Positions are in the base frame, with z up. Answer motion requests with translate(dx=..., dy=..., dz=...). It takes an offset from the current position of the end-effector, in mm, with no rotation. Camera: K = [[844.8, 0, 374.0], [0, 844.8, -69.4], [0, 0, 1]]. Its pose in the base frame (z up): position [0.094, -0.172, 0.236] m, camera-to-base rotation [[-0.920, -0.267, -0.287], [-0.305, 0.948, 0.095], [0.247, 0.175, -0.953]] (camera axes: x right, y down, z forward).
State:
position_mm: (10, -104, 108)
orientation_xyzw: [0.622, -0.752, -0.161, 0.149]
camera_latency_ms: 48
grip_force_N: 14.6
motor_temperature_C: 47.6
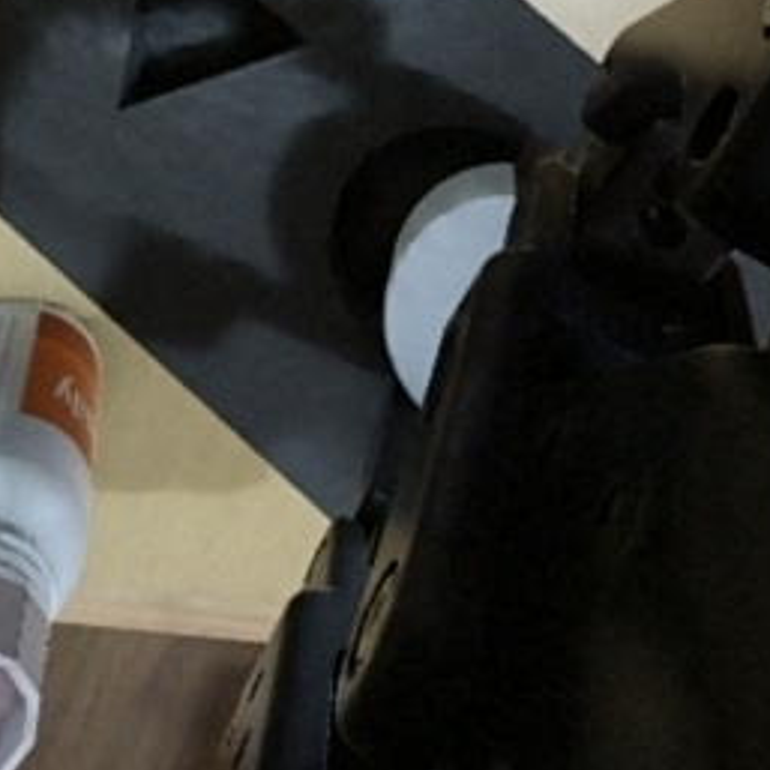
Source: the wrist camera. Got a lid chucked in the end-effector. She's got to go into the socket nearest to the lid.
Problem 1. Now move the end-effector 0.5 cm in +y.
translate(dx=0, dy=5, dz=0)
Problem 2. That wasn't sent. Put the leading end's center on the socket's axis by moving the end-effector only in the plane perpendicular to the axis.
translate(dx=11, dy=0, dz=-4)
